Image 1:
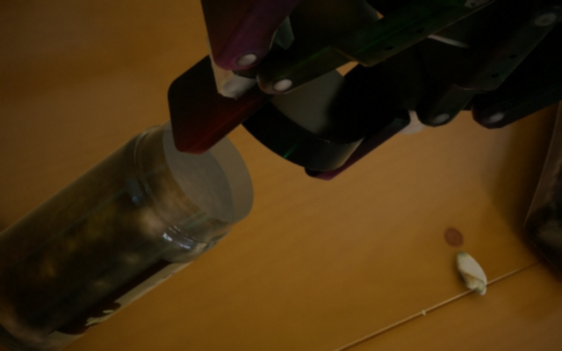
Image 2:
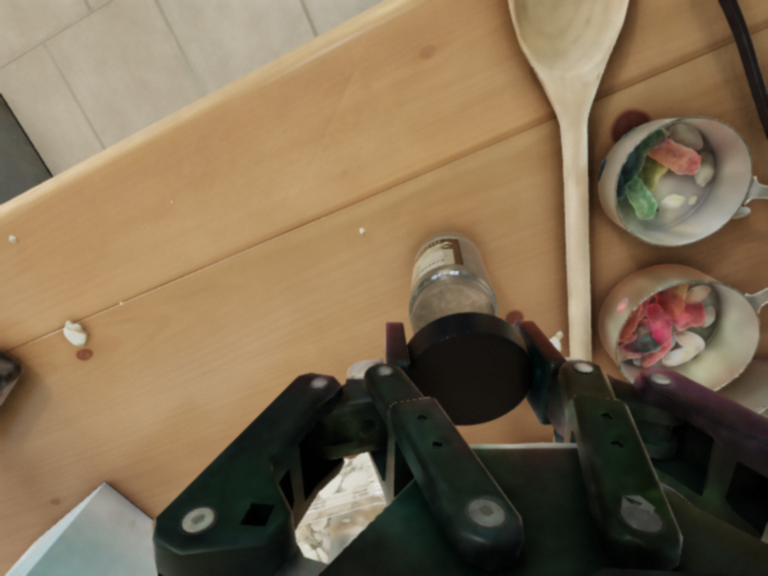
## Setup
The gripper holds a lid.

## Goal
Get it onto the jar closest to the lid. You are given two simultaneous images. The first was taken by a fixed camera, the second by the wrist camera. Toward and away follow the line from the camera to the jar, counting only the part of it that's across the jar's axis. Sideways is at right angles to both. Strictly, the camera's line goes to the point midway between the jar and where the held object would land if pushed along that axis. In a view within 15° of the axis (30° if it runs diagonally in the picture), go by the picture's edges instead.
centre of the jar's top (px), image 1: x=208, y=167
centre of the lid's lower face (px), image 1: x=283, y=113
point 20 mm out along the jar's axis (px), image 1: x=257, y=133
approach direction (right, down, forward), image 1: [-0.70, 0.48, 0.53]
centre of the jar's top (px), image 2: x=454, y=324
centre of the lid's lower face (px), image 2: x=463, y=361
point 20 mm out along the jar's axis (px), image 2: x=456, y=347
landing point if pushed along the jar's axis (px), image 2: x=458, y=323
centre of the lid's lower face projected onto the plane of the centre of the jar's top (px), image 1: x=205, y=168
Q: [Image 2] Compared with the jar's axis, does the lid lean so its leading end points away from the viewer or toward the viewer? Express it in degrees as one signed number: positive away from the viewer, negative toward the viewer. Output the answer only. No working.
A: -14
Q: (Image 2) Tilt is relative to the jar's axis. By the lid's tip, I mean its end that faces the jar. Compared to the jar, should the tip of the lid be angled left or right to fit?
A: Right.
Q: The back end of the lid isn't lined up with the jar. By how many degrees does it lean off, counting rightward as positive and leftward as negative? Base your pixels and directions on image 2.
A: +4°
